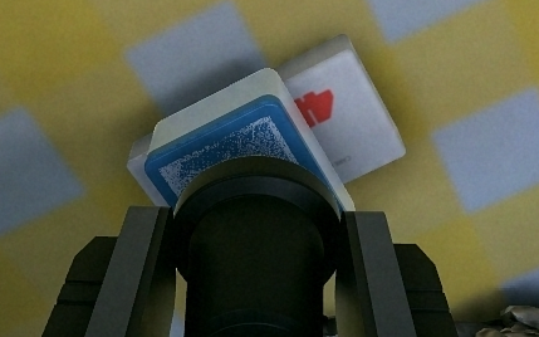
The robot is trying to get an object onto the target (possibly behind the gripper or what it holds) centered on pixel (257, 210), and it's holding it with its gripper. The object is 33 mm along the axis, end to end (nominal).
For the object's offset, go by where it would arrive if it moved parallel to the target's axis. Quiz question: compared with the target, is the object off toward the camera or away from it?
Toward it
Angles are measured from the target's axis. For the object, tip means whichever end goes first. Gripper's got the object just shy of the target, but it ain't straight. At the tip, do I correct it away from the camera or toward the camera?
Away
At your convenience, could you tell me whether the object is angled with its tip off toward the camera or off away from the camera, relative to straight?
Toward
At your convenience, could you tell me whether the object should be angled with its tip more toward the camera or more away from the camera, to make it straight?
Away
